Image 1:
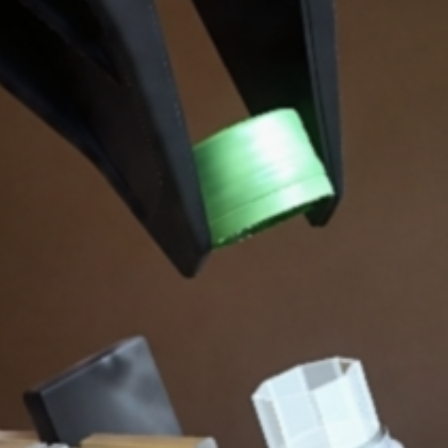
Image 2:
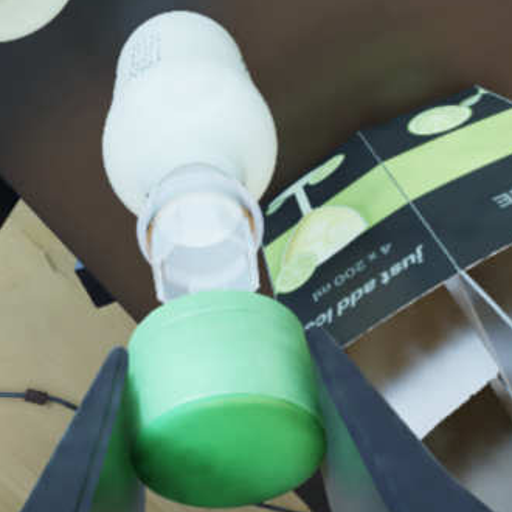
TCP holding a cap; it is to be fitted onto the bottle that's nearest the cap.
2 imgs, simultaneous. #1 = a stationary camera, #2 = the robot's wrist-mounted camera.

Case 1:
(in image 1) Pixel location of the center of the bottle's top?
(305, 378)
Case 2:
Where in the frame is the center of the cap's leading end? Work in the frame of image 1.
(267, 224)
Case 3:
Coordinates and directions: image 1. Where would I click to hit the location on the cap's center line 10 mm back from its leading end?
(244, 171)
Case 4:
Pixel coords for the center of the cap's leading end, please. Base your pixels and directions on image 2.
(216, 352)
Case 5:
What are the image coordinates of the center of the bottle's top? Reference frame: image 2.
(206, 274)
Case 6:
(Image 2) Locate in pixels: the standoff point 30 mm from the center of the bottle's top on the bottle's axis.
(219, 379)
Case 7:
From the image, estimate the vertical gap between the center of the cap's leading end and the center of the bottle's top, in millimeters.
29.9
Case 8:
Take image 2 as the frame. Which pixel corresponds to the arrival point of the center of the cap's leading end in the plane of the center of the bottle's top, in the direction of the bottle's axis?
(203, 252)
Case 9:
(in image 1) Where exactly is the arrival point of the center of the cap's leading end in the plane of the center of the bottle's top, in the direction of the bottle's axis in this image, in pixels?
(317, 381)
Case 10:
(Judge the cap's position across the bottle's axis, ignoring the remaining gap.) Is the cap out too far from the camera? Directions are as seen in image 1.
No
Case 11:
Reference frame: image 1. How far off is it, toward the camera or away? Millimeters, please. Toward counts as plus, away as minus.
+4.2 mm
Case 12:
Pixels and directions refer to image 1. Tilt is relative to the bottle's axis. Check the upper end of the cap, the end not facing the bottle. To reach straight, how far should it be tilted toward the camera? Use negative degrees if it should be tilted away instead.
12.4°
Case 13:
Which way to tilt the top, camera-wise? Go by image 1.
Toward the camera.
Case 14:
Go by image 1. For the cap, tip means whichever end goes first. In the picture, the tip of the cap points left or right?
right
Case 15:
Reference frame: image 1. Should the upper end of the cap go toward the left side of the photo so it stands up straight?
No
